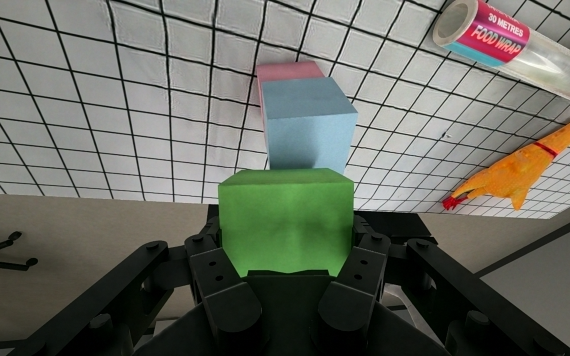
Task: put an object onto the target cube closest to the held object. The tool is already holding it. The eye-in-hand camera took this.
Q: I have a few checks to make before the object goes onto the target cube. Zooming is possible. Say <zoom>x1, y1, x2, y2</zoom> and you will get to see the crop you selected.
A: <zoom>100, 20, 430, 350</zoom>
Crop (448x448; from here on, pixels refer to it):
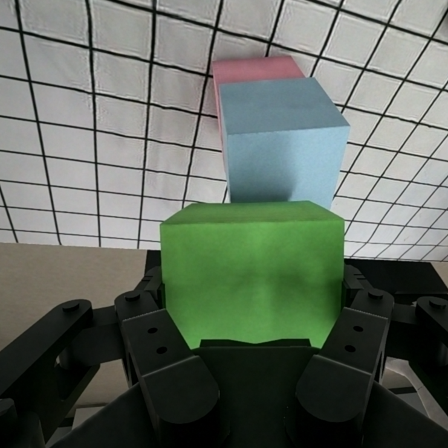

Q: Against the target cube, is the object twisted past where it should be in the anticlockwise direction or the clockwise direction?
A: clockwise

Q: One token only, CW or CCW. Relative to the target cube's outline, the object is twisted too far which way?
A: CW

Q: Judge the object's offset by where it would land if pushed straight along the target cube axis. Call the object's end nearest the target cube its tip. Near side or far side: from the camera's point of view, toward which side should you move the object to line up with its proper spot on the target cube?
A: Near side

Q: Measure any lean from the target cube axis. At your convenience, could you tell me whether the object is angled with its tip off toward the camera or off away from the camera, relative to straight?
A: Away

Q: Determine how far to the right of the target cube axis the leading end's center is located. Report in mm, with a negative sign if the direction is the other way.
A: -32.1

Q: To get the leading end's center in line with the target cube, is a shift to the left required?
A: No

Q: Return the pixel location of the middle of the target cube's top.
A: (285, 181)

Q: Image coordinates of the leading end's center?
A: (251, 256)

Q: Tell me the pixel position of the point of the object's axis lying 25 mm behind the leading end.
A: (252, 269)

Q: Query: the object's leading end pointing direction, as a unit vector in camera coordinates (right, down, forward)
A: [-0.02, -0.15, 0.99]

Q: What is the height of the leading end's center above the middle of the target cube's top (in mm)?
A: 30.7

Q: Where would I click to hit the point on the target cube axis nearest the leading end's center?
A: (297, 216)

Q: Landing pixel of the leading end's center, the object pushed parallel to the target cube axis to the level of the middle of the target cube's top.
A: (245, 221)
